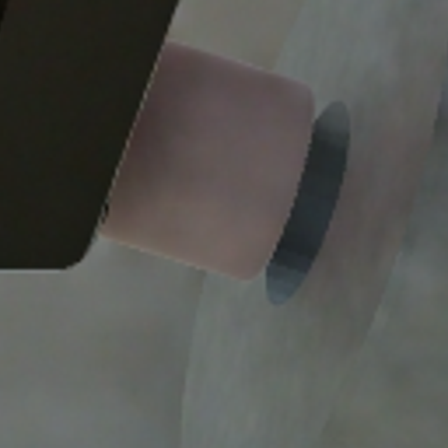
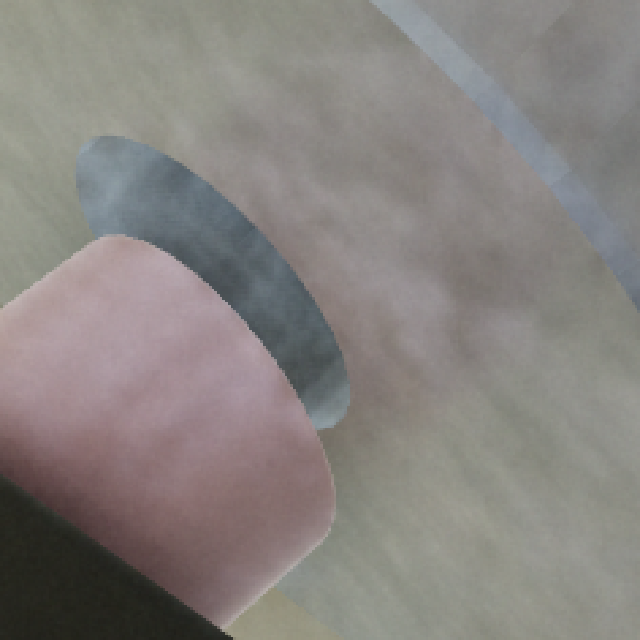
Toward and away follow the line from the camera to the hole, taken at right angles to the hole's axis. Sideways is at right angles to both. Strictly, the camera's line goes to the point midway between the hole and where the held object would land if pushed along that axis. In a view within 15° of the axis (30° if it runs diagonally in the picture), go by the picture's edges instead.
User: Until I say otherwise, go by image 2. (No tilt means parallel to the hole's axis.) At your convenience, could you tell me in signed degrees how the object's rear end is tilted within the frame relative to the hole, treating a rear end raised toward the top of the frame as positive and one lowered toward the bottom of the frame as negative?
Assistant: +5°
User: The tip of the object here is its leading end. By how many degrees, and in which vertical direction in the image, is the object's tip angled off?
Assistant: 5° down
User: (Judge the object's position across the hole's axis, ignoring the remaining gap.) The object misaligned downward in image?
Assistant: Yes
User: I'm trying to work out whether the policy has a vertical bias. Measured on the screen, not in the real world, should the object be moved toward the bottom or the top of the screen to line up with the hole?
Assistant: Top
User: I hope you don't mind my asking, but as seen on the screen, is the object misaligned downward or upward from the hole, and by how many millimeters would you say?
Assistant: Downward, 2.7 mm
